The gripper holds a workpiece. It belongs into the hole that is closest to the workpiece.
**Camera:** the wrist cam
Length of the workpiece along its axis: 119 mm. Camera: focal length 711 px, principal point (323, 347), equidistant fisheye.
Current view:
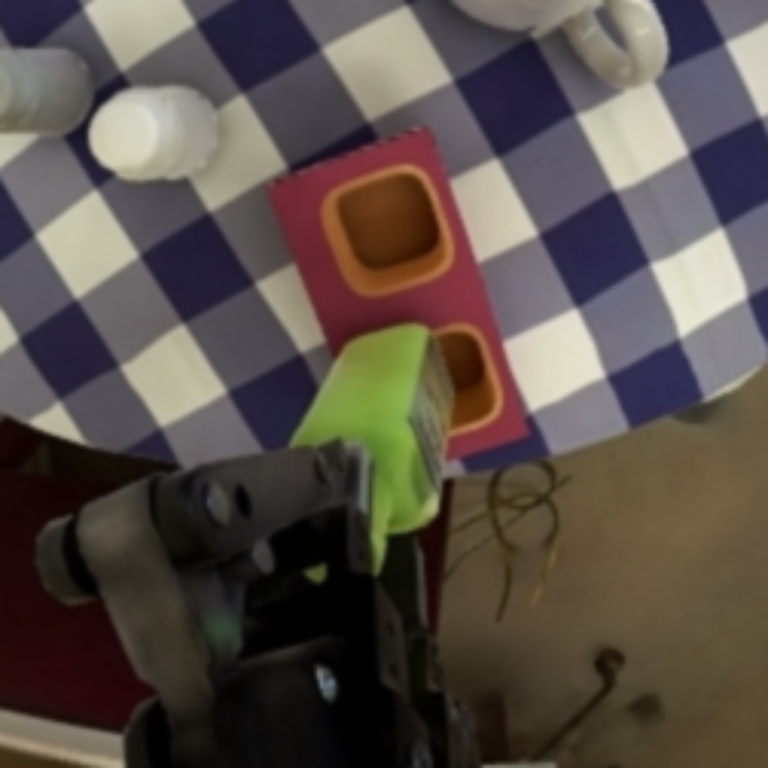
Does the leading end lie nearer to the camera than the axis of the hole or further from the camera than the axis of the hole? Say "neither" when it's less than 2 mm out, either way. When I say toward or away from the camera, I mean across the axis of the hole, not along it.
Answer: nearer

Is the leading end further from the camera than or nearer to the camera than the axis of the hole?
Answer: nearer

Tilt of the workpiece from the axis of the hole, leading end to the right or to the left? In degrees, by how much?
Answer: right, 8 degrees

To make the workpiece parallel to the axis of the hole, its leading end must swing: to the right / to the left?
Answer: left

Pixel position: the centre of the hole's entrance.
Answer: (442, 384)

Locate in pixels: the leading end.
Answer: (398, 374)

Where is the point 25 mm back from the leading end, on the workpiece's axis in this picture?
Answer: (389, 402)

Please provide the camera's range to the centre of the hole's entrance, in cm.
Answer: 29.3 cm

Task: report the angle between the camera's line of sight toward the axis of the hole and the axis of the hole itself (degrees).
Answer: 21 degrees

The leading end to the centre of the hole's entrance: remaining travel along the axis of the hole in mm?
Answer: Can't tell exactly from this far: probably 0 to 17 mm. A closer look would settle it.

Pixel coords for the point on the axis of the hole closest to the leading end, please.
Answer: (444, 394)

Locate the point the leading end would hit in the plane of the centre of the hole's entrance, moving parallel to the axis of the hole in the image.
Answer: (398, 365)
